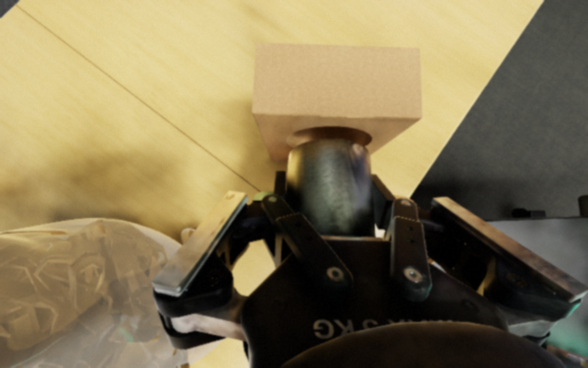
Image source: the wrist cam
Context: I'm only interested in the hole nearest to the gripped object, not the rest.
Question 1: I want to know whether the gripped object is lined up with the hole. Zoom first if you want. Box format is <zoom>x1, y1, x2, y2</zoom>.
<zoom>260, 80, 440, 260</zoom>
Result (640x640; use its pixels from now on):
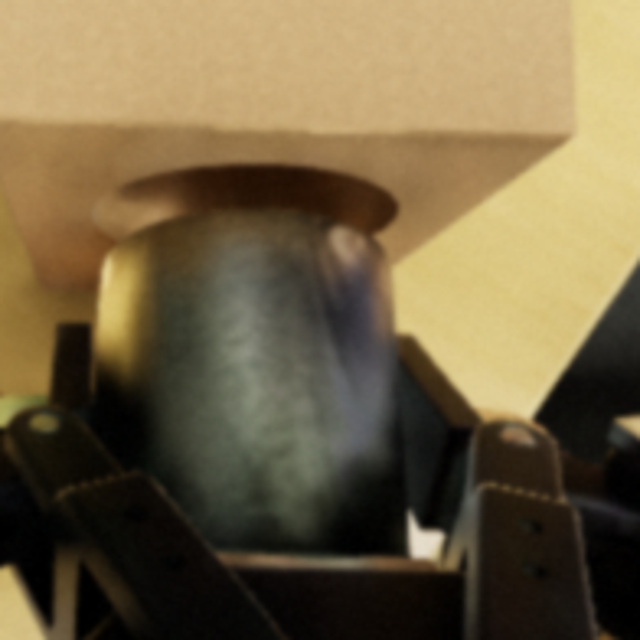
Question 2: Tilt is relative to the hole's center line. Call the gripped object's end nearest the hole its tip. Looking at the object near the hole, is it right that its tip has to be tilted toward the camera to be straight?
Yes
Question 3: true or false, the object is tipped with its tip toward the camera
false
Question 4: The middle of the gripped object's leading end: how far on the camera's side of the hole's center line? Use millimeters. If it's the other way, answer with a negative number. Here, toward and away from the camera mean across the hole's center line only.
-3
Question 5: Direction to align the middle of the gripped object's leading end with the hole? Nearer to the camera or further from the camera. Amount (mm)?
nearer, 3 mm
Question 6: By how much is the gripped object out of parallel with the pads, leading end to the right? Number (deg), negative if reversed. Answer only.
1
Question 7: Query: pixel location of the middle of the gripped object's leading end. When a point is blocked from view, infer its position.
(243, 263)
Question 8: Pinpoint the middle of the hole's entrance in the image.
(241, 220)
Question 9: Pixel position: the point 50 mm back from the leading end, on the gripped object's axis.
(240, 514)
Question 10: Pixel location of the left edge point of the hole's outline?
(92, 221)
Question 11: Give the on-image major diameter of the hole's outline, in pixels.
305 px
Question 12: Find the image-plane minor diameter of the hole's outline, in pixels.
95 px
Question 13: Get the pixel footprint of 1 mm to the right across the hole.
5.1
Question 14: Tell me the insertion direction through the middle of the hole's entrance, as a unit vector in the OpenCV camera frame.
[0.03, -0.99, 0.12]
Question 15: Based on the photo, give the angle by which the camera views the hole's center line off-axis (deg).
73 degrees
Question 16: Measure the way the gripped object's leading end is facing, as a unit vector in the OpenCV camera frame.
[0.05, -0.97, 0.24]
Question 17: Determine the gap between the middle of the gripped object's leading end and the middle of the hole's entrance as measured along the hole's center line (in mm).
8 mm
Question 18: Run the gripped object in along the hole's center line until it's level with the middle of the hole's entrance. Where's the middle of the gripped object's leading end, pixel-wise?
(243, 224)
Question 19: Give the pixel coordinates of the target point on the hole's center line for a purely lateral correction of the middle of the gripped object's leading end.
(240, 259)
